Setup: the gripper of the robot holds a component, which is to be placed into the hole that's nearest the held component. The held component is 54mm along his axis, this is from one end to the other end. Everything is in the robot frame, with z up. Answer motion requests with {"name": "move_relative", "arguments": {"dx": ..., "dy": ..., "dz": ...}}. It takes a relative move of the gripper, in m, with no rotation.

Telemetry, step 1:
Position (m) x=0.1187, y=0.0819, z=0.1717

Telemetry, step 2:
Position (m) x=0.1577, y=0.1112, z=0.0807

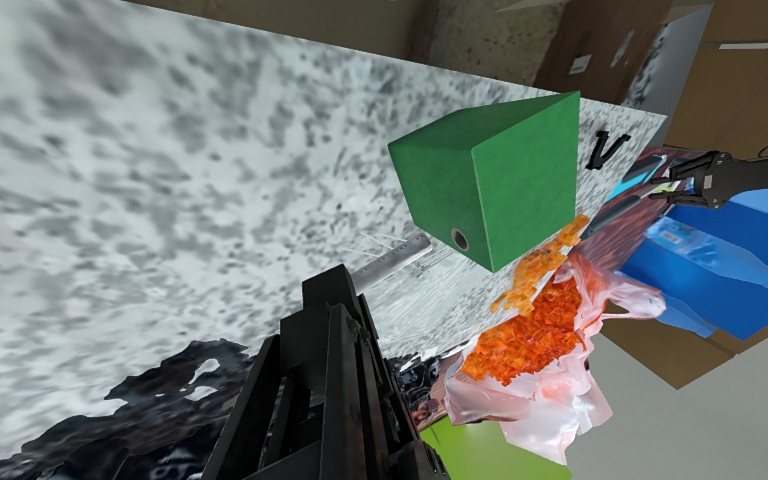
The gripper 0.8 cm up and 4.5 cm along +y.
{"name": "move_relative", "arguments": {"dx": 0.0000, "dy": 0.0450, "dz": 0.0080}}

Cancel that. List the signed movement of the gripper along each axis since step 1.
x=0.0390, y=0.0293, z=-0.0910
